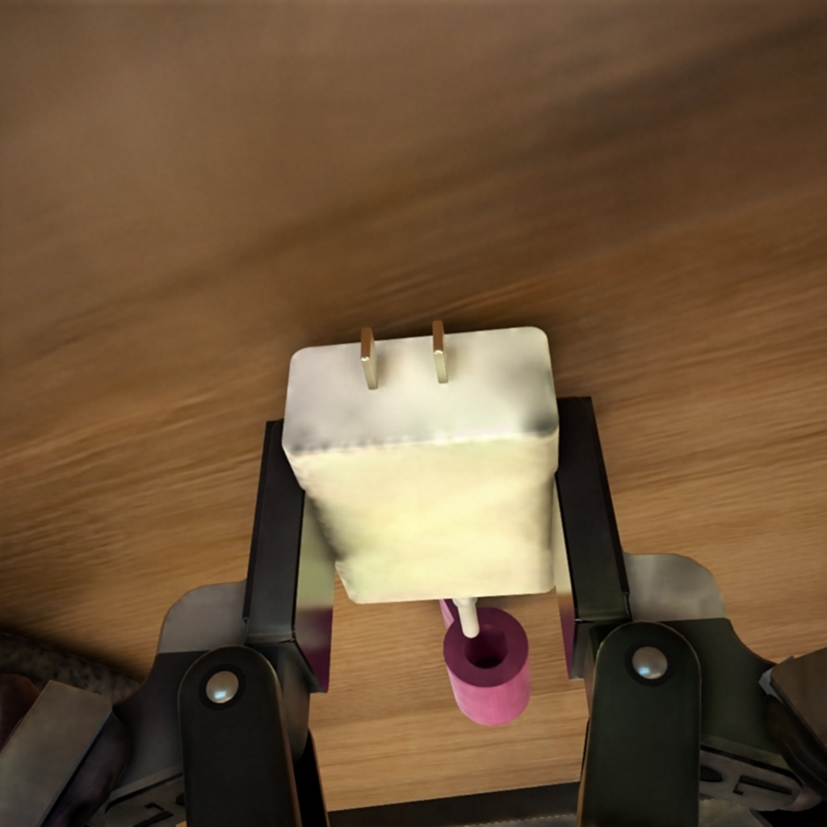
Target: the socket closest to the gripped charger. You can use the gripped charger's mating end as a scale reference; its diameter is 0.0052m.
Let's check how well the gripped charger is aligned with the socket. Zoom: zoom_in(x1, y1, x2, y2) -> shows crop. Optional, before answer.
zoom_in(370, 510, 530, 670)
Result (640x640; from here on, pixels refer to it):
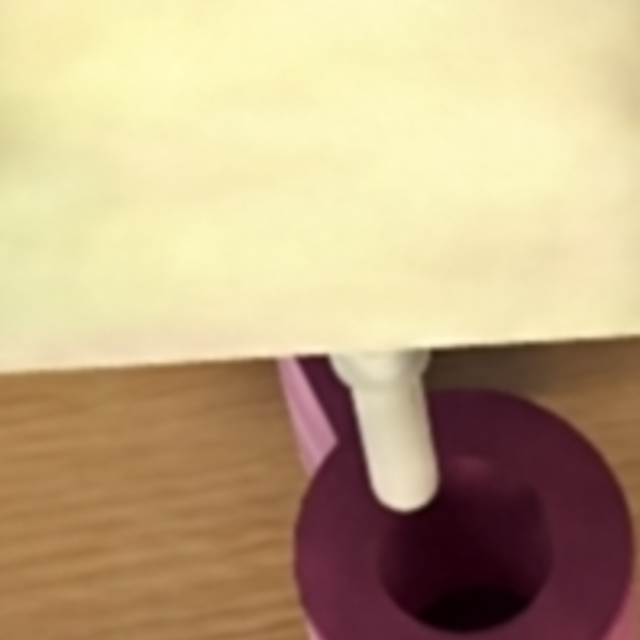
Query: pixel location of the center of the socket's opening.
[462, 543]
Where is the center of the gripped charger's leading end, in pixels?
[404, 478]
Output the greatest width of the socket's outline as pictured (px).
183 px
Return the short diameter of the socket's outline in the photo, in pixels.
174 px
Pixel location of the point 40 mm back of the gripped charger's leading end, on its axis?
[341, 133]
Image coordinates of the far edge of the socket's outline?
[446, 458]
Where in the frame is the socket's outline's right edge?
[553, 527]
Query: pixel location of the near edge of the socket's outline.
[478, 631]
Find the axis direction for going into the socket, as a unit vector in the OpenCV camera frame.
[0.13, 0.61, 0.78]
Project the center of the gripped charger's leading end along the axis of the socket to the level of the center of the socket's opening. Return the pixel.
[411, 512]
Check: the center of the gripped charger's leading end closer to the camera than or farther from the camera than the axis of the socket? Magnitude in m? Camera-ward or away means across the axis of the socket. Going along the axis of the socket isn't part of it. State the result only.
farther, 0.0023 m
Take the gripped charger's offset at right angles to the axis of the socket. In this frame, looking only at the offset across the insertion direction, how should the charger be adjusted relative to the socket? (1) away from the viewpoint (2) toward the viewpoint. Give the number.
2
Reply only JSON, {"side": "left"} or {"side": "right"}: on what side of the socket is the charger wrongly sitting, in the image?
{"side": "left"}
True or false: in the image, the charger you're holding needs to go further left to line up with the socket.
False
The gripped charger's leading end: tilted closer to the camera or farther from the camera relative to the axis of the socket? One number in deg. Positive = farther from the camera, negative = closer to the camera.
0
